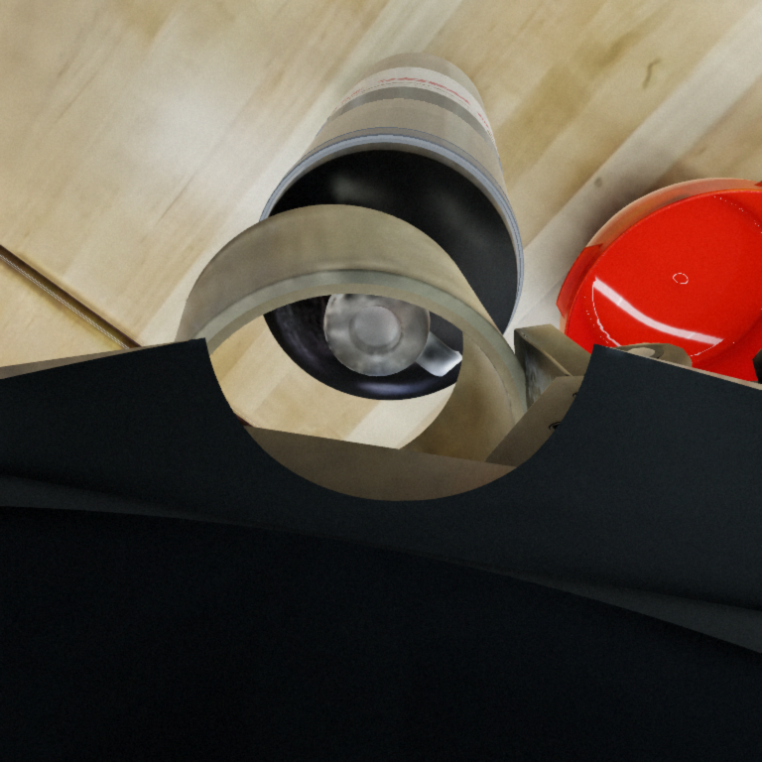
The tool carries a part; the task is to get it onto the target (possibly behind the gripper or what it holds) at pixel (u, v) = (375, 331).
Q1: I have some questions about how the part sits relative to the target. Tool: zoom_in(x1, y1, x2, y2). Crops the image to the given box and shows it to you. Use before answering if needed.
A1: zoom_in(90, 70, 560, 540)
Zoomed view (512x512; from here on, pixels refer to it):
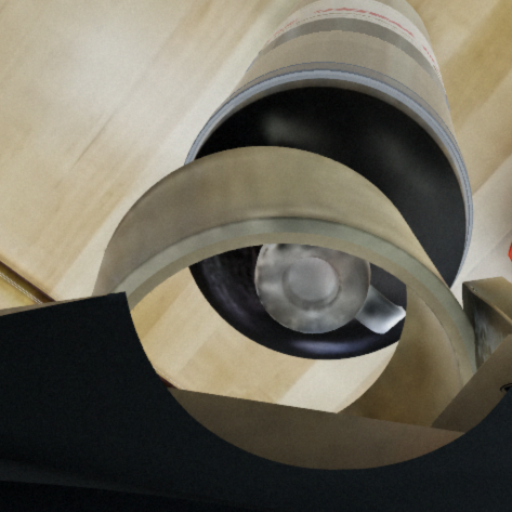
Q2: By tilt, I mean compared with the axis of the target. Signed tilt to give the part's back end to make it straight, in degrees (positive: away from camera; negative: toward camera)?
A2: +4°
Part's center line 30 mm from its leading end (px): (275, 375)
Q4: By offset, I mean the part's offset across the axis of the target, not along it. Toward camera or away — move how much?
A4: 2.7 mm toward the camera.
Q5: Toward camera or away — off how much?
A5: 2.7 mm away from the camera.
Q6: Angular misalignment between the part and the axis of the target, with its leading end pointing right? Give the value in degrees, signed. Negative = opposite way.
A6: -10
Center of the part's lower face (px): (264, 307)
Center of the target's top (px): (311, 284)
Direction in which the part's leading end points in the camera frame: [-0.11, -0.40, 0.91]
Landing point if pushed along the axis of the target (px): (270, 286)
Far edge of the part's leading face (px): (232, 448)
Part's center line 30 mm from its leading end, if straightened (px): (242, 380)
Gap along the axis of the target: 10.9 mm
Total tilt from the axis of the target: 11°
